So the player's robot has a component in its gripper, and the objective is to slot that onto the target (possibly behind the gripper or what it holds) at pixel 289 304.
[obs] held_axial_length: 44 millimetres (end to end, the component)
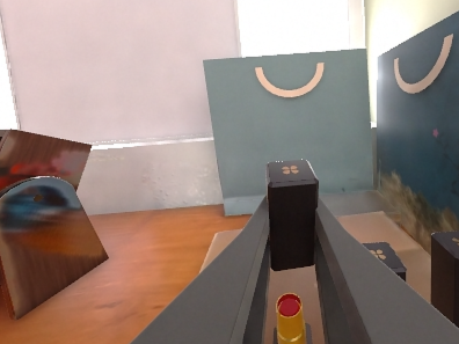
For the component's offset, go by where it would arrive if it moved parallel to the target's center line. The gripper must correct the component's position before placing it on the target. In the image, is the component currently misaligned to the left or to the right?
To the right
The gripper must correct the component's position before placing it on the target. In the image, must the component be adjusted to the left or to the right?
To the left
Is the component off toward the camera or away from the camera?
away from the camera
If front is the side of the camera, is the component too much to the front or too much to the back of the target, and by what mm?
Too much to the back, 1.6 mm.
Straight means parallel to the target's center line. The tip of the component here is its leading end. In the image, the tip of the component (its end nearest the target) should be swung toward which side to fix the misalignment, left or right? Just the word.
right
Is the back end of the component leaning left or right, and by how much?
Right, 3°
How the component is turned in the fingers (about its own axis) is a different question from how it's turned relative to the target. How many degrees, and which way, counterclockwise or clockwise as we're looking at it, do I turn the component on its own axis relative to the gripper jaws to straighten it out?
8 degrees clockwise
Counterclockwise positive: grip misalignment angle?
+8°
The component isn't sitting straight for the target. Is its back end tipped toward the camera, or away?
Toward
